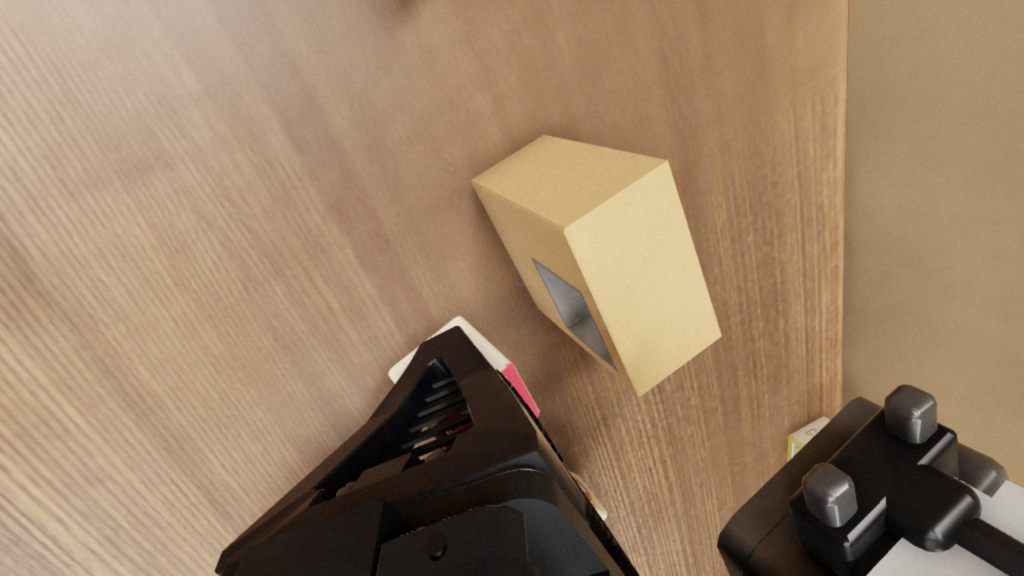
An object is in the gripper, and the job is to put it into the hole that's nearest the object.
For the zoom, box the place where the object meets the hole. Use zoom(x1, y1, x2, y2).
zoom(400, 200, 660, 460)
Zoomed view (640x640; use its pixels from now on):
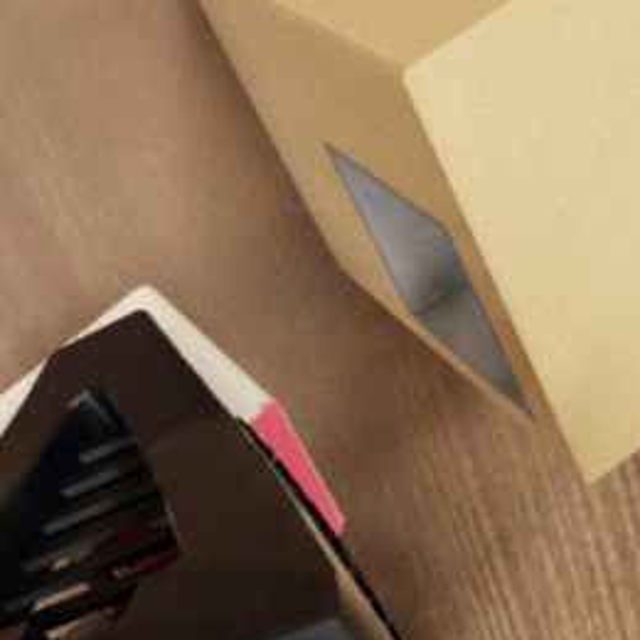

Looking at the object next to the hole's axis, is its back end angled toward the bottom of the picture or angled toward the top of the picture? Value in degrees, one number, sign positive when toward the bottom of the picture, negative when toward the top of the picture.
5.3

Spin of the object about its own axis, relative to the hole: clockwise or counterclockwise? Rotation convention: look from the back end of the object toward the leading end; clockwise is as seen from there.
Clockwise

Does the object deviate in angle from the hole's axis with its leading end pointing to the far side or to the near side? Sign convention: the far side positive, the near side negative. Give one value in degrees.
4.9

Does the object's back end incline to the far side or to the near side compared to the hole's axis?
Near side

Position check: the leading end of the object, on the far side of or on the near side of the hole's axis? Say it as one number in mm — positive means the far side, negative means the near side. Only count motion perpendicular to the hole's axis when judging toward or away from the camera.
-0.1

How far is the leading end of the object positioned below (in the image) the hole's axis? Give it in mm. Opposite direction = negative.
0.2

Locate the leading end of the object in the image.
(248, 402)

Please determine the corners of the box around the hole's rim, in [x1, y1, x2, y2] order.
[329, 150, 529, 412]

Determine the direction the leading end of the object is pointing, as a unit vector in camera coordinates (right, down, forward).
[0.76, -0.61, 0.24]

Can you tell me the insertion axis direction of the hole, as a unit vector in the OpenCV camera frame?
[0.82, -0.55, 0.15]

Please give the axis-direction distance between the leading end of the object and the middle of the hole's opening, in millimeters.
29.5 mm

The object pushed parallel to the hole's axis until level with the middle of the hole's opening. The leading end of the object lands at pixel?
(427, 278)
